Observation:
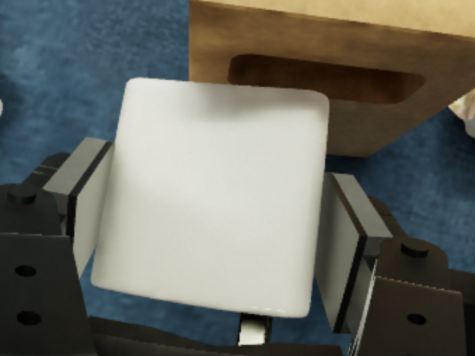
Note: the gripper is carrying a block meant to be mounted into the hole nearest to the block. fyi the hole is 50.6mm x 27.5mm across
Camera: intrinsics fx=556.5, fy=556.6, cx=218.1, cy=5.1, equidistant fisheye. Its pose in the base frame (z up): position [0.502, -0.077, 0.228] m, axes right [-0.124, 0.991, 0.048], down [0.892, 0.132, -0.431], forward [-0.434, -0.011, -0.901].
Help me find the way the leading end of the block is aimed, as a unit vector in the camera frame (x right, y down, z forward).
[0.13, -0.89, 0.43]

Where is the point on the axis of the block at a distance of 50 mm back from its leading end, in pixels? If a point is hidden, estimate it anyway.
[202, 298]

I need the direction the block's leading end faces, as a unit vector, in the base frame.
[-1.00, 0.01, 0.00]

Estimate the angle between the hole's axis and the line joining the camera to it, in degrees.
71 deg

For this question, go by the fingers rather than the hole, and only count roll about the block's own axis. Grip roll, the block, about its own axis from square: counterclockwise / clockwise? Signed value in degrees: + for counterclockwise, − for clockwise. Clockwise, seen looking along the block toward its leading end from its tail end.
14

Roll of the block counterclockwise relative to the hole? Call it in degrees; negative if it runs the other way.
13

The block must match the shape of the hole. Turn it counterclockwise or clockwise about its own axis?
clockwise

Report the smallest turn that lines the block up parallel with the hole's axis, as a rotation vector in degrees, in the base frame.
[0, 0, 1]

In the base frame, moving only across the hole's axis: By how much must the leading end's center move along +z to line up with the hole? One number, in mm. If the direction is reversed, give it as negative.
0

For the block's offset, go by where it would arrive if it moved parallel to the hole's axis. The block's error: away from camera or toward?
Toward the camera.

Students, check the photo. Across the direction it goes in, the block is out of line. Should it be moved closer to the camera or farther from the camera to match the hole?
Farther

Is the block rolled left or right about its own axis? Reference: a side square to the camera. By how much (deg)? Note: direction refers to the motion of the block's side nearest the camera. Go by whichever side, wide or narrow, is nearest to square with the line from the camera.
left, 11 deg

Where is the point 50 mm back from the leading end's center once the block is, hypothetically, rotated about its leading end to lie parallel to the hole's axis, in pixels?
[204, 299]

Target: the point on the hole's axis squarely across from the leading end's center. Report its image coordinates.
[322, 111]

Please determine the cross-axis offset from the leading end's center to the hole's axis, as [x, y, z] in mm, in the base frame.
[0.0, 24.1, -0.3]

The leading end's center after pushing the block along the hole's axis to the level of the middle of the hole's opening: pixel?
[233, 70]

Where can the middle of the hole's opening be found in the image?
[324, 82]

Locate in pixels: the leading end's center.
[229, 99]

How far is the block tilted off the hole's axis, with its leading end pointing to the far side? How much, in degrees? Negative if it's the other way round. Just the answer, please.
0

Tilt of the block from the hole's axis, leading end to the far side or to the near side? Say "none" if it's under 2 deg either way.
none

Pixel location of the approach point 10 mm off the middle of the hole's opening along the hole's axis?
[322, 118]

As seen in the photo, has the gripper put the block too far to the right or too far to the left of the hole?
It has put it too far to the left.

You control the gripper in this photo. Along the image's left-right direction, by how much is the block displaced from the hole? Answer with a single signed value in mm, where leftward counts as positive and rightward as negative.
+24 mm

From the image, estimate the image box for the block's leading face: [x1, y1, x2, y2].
[120, 74, 329, 120]
